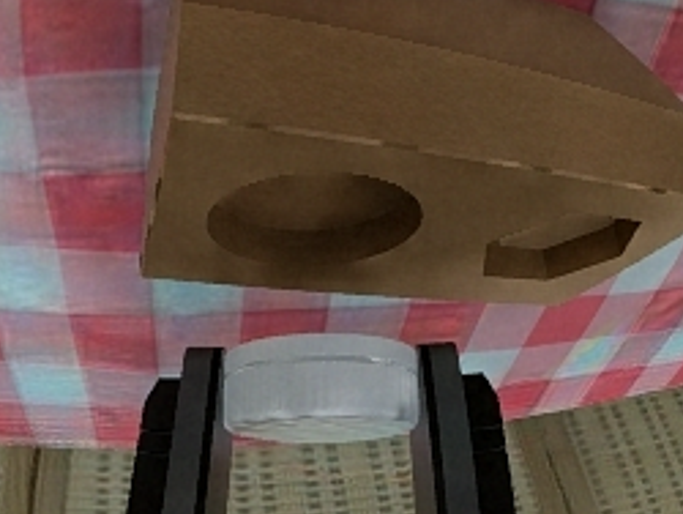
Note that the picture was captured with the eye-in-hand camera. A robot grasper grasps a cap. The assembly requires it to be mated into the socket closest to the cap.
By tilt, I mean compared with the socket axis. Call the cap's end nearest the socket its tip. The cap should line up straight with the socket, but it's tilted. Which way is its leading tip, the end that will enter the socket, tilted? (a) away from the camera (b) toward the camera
a

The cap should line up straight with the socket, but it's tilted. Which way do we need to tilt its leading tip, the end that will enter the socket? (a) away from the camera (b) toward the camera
b

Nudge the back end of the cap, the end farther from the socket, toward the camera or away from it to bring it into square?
Away from it

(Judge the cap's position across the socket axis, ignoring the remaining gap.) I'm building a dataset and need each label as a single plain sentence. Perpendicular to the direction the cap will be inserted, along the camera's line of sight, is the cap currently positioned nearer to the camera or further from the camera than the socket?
It is positioned further from the camera.

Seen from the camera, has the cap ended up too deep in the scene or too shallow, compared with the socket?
Too deep

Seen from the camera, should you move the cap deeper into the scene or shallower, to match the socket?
Shallower
